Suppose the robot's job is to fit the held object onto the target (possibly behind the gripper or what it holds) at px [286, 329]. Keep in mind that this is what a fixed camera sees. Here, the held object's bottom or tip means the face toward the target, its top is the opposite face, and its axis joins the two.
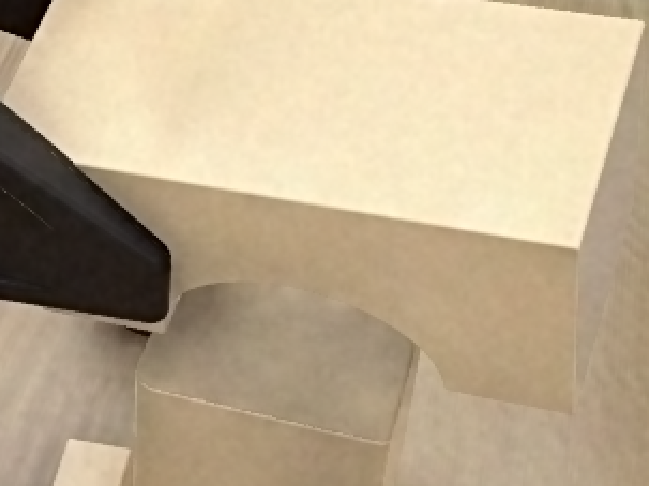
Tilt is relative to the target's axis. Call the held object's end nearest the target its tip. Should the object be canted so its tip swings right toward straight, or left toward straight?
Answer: Left
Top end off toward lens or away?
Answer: toward
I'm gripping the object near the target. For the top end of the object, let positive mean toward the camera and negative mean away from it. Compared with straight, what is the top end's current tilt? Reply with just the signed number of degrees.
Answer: 11.7
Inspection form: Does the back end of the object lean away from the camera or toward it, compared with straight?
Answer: The back end leans 11.7° toward the camera.
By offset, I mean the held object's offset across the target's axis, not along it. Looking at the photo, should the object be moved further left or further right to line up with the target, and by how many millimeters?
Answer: Further left, 4.5 mm
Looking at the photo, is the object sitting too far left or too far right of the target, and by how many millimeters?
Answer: Too far right, 4.5 mm
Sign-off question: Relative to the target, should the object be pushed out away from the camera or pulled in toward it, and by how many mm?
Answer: In toward the camera, 1.5 mm
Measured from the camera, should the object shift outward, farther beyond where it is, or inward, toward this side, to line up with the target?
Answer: Inward
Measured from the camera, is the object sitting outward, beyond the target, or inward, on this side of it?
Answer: Outward
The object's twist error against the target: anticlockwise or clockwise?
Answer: The twist error is clockwise.
